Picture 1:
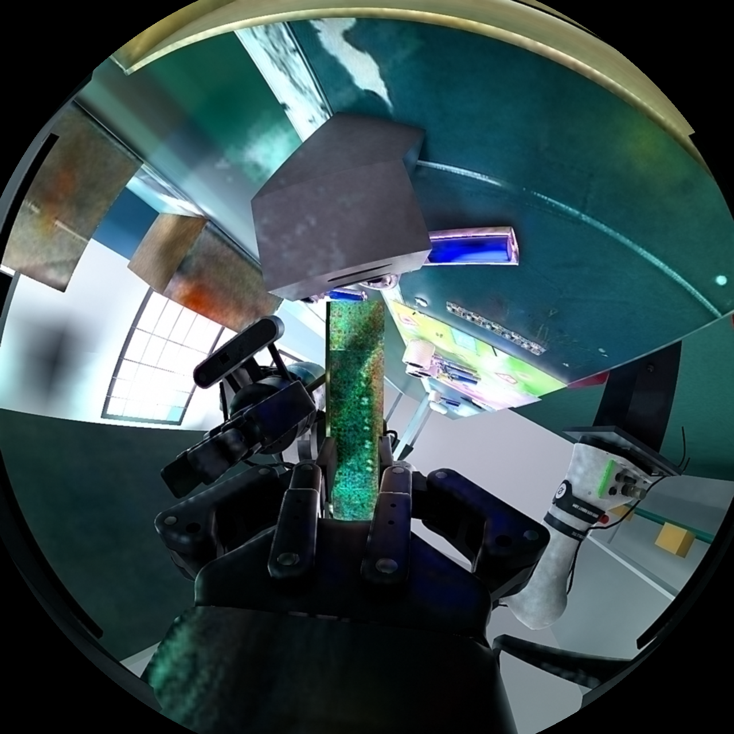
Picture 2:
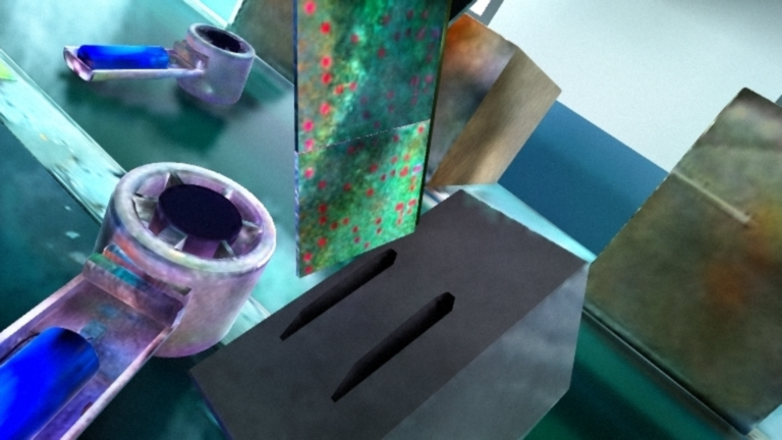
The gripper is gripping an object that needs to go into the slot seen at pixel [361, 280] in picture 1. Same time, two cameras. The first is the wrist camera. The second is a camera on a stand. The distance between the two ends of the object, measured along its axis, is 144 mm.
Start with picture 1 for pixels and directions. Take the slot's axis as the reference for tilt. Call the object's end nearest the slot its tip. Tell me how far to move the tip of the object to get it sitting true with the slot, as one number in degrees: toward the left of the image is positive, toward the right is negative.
14°
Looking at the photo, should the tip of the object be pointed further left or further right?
It should be pointed further left.
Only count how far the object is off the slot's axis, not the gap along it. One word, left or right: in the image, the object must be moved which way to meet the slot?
right
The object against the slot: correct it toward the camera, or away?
away
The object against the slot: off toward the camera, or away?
toward the camera
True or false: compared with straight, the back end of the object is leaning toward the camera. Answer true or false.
true
